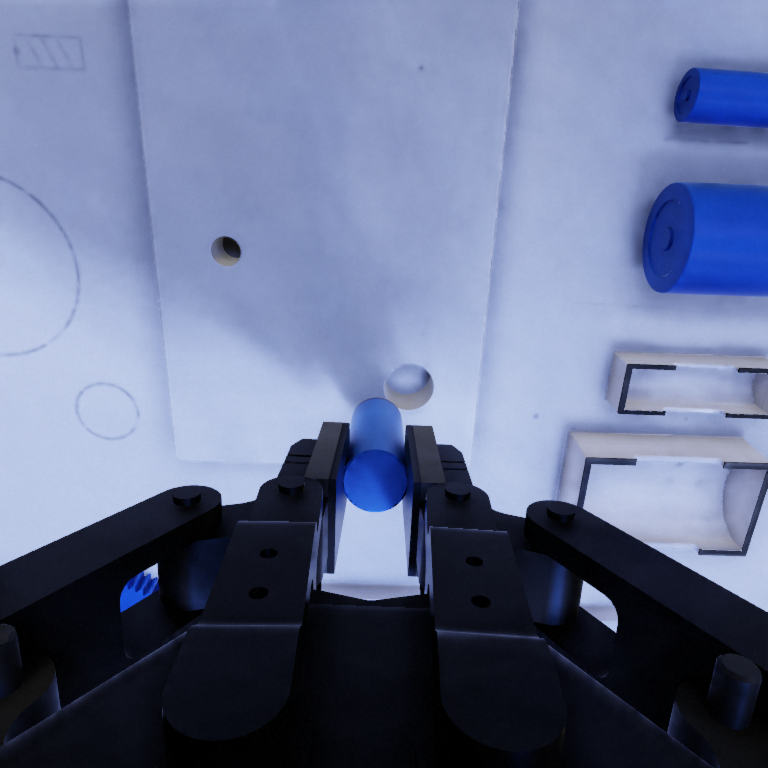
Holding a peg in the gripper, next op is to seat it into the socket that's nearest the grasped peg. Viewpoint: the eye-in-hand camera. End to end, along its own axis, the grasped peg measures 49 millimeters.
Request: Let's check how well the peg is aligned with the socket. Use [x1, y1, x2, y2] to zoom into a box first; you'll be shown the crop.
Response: [250, 280, 500, 530]
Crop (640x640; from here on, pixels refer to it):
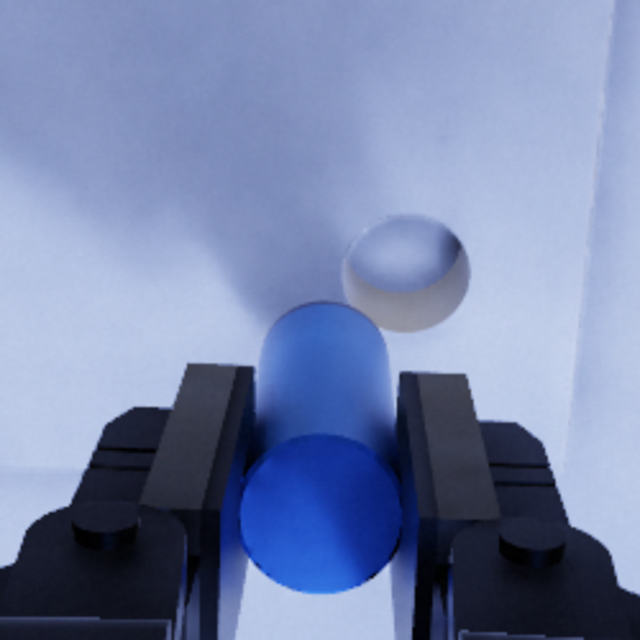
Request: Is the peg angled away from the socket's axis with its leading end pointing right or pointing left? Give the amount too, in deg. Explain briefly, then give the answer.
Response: Leading end at x=324, y=362
30 mm back along its center line: x=321, y=446
If it were straight, that would be at x=321, y=484
The difference has a component of 1.8 px right
At about 9.45 px/mm, that's 1.8 / 9.45 = 0.2 mm
Its tail end leans asin(0.2 / 30) = 0° that way
Answer: 0°
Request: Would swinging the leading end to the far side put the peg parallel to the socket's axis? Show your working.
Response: If it were straight, the peg would be seen about 26° from end-on
It's seen about 17° from end-on
Its tail end leans 26 - 17 = 9° to the near side, so its leading end points to the far side
Answer: no
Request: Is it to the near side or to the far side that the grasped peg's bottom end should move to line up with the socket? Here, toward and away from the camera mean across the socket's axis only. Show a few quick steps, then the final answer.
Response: Leading end at x=324, y=362, socket at x=406, y=274
Gap along the axis ≈ 15.5 mm
Pushed straight in, it lands at x=325, y=312
Its miss has a component of 34.1 px to the far side
Scale that way ≈ 6.92 px/mm
Offset = 34.1 / 6.92 = 4.9 mm
Answer: near side
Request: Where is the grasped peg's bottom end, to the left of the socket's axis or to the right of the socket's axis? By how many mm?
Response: left, 10.9 mm
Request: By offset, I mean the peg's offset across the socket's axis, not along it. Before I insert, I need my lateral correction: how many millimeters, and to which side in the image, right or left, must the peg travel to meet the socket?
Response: 10.9 mm, right
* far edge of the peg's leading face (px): x=327, y=423
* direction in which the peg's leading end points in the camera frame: [0.00, -0.24, 0.97]
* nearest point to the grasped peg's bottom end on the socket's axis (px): x=411, y=322
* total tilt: 8°
